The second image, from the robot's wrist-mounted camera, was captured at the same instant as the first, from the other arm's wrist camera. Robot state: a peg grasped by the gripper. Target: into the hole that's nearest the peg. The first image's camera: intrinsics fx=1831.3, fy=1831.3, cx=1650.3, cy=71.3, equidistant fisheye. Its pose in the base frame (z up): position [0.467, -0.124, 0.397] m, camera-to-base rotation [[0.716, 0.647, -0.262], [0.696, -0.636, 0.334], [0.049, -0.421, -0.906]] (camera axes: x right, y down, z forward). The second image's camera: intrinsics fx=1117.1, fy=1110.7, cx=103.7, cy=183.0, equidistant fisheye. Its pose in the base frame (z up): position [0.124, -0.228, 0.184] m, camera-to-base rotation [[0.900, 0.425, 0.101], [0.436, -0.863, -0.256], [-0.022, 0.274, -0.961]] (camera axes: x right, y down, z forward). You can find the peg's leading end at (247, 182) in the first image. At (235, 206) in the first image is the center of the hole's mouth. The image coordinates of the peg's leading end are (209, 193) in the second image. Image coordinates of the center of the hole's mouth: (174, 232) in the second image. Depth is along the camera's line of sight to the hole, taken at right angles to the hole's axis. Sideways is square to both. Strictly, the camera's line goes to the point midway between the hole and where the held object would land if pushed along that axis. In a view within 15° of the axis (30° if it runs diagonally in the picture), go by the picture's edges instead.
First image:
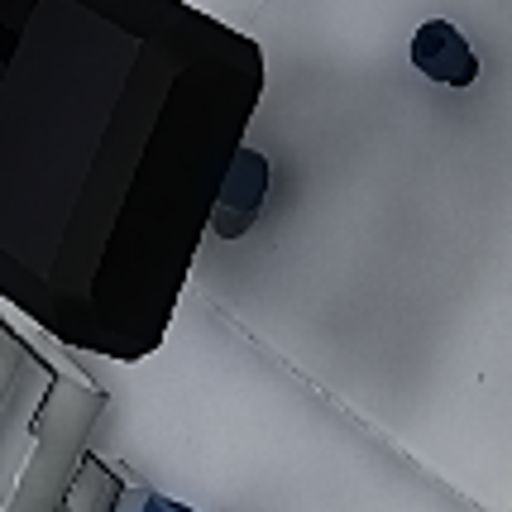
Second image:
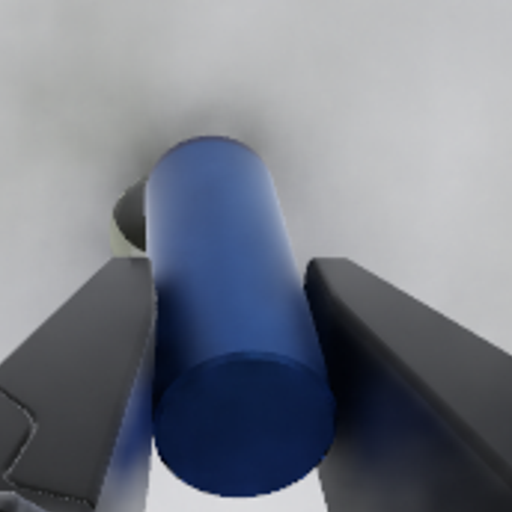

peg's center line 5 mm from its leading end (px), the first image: (234, 176)
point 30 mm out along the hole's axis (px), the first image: (164, 158)
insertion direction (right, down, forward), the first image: [-0.05, 0.42, 0.91]
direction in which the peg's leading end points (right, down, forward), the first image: [-0.01, 0.29, 0.96]
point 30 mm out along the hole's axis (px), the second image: (185, 323)
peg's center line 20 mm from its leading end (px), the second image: (221, 270)
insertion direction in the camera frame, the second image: [0.02, -0.27, 0.96]
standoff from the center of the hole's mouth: 4.2 mm
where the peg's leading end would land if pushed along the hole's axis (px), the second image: (207, 184)
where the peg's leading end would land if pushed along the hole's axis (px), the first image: (256, 188)
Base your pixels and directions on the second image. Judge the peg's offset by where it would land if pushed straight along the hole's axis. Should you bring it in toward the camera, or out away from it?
Out away from it
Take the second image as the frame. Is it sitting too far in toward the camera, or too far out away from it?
Too far in toward the camera
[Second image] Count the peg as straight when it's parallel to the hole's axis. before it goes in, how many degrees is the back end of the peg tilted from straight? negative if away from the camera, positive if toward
-8°
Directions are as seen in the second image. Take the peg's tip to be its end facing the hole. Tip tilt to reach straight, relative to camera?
8° away from the camera.
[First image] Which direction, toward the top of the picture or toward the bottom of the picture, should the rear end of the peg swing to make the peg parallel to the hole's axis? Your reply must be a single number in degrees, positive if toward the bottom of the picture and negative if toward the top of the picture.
-8
